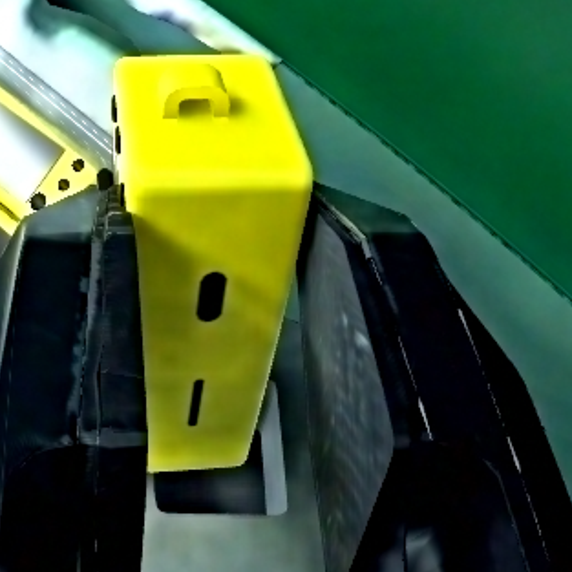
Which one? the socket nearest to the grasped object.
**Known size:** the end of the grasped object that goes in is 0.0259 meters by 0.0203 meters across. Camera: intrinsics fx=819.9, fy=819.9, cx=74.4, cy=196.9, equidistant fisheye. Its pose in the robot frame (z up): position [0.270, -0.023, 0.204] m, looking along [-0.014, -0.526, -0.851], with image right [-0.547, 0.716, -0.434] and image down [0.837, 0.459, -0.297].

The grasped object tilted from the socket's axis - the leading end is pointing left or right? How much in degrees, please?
Right, 1°
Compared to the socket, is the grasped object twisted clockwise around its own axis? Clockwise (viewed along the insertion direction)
No
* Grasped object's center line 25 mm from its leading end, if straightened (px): [191, 311]
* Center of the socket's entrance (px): [218, 442]
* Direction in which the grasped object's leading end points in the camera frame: [0.03, 0.75, 0.66]
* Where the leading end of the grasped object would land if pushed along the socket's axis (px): [174, 413]
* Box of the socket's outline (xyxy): [153, 375, 288, 514]
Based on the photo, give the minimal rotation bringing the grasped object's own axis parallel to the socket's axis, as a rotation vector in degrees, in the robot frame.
[-1, -1, -1]
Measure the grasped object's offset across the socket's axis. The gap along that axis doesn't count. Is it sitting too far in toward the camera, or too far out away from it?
Too far out away from it
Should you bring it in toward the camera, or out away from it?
In toward the camera
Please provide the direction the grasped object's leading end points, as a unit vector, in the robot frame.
[0.61, 0.02, -0.79]
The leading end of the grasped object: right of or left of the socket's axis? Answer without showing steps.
Left
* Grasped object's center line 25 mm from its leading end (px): [187, 311]
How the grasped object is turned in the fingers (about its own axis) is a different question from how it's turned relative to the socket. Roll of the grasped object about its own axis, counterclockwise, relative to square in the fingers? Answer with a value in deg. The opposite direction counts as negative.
5
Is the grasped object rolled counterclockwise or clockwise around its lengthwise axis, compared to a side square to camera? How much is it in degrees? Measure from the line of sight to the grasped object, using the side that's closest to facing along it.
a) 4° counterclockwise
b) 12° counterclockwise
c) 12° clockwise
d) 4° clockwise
b
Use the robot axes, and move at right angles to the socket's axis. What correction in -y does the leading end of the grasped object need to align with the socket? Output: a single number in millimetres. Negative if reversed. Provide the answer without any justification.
-9.1
